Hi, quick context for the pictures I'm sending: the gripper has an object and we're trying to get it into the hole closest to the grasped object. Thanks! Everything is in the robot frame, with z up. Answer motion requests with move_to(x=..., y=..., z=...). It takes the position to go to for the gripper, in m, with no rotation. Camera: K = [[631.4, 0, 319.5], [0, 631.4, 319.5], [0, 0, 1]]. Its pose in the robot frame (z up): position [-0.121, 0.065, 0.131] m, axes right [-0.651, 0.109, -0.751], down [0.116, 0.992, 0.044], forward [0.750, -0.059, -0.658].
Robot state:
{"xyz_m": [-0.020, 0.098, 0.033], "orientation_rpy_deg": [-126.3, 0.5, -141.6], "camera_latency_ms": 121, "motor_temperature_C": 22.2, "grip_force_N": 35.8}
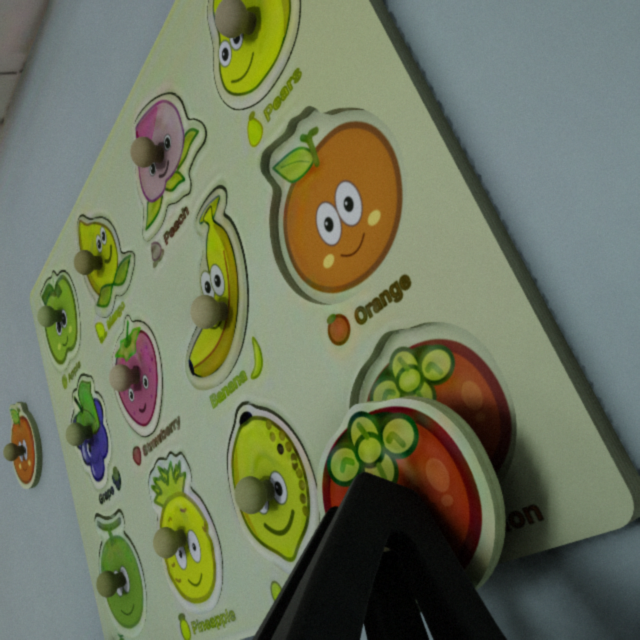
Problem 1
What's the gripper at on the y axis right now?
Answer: 0.098
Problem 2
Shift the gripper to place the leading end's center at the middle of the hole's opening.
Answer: move_to(x=-0.015, y=0.083, z=0.017)
